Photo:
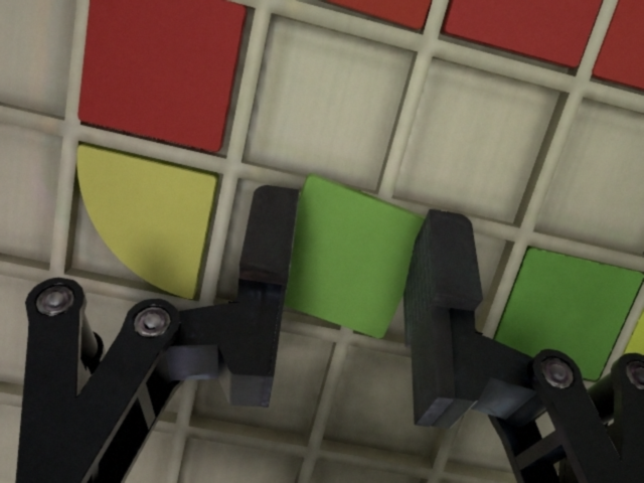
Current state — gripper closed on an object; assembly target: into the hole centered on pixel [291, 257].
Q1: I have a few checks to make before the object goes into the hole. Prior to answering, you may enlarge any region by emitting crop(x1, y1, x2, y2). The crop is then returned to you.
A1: crop(140, 30, 530, 420)
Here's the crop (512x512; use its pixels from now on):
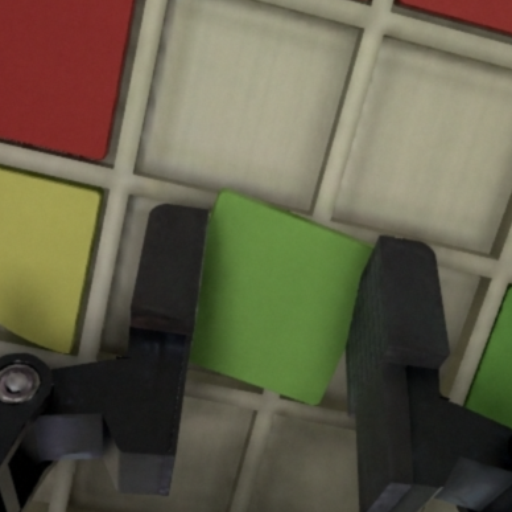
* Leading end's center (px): (270, 296)
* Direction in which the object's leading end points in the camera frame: [-0.03, -0.29, 0.96]
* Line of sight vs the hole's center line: 19.3 deg
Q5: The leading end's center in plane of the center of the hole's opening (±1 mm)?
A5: Yes
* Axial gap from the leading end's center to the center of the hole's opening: 0.4 mm
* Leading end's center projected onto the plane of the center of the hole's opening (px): (269, 295)
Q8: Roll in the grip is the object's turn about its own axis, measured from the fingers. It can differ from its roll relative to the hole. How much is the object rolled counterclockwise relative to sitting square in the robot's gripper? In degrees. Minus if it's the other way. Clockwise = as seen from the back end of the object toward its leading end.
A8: -12.8
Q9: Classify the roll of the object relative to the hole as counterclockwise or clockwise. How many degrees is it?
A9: 7.9 deg clockwise
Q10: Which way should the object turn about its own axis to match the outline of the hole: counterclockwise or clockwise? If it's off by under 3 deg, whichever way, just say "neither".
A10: Counterclockwise
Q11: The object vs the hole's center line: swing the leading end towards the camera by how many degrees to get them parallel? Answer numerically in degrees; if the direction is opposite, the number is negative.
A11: 0.9
